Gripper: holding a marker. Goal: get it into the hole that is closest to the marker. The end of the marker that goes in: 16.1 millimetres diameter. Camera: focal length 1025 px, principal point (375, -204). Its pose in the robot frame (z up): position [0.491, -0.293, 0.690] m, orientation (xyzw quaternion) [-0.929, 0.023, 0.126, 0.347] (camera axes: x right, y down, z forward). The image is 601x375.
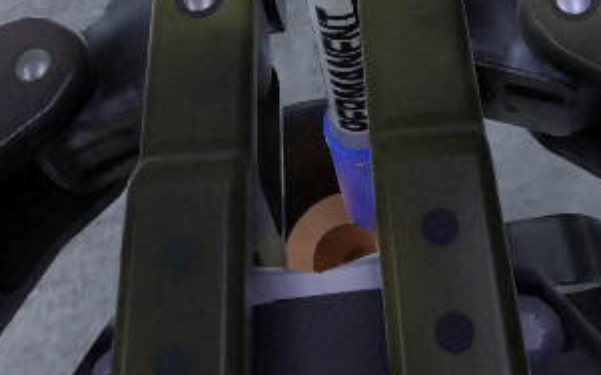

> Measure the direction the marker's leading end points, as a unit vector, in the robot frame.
[-0.18, -0.04, -0.98]
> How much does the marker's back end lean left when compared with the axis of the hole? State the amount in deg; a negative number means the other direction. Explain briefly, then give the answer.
Leading end at (373, 200)
50 mm back along its center line: (358, 115)
If it were straight, that would be at (319, 124)
The difference has a component of 38.8 px right
At about 4.21 px/mm, that's 38.8 / 4.21 = 9.2 mm
Its back end leans asin(9.2 / 50) = 11° that way, so its leading end points left
So: -11
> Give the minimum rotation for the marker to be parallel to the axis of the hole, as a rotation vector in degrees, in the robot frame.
[2, -11, 0]
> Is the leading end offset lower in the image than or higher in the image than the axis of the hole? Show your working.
Leading end at (373, 200), hole at (345, 257)
Gap along the axis ≈ 3.2 mm
Pushed straight in, it lands at (376, 204)
Its miss has a component of 50.4 px up in the image
Scale that way ≈ 3.9 px/mm
Offset = 50.4 / 3.9 = 12.9 mm
So: higher
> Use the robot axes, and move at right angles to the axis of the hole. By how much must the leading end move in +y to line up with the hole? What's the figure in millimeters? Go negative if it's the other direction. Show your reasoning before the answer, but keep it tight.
Move right ≈ -8.6 mm, along [1.00, 0.05, 0.00]
Move down in the image ≈ 12.9 mm, along [0.05, -1.00, 0.00]
y: -8.6 × 0.05 + 12.9 × -1.0 = -13.3 mm
So: -13.3
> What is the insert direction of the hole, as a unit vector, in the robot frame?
[0.00, 0.00, -1.00]
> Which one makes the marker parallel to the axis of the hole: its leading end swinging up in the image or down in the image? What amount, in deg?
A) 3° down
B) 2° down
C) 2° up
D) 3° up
C
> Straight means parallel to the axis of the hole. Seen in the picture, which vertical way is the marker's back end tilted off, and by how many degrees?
Up, 2°
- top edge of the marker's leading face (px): (374, 171)
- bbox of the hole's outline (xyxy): [312, 223, 377, 293]
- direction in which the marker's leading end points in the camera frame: [0.07, 0.68, 0.73]
